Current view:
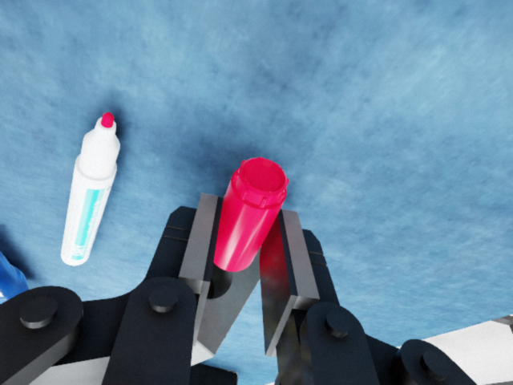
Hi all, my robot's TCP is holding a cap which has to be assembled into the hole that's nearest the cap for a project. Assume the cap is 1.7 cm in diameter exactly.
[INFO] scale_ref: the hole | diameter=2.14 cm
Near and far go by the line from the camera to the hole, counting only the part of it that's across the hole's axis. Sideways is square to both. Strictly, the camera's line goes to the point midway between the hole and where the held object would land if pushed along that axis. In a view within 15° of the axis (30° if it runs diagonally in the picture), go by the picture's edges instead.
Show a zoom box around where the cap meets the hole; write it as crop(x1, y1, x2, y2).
crop(120, 140, 340, 360)
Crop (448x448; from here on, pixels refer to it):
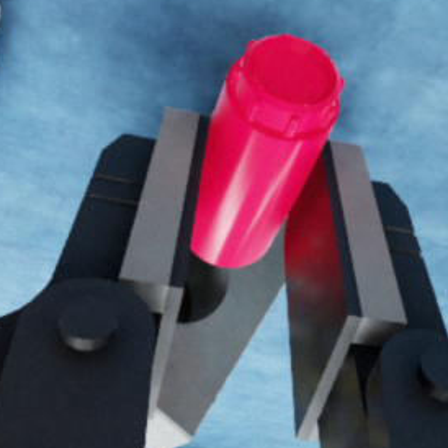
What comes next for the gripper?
Tilt the cap's tail end 12.3° toward the bottom of the picture and 7.8° away from the viewer, pivoting on its leading end. Move the cap 0.2 cm toward the viewer. Then guide it straight in.
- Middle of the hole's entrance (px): (180, 268)
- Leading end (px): (227, 225)
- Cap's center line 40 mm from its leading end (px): (286, 87)
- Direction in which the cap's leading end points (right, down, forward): [-0.26, 0.60, 0.76]
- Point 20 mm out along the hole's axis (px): (223, 230)
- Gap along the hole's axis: 1.9 cm
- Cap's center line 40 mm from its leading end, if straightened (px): (353, 112)
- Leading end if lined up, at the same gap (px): (221, 231)
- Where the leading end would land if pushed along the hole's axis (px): (185, 262)
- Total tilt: 14.5°
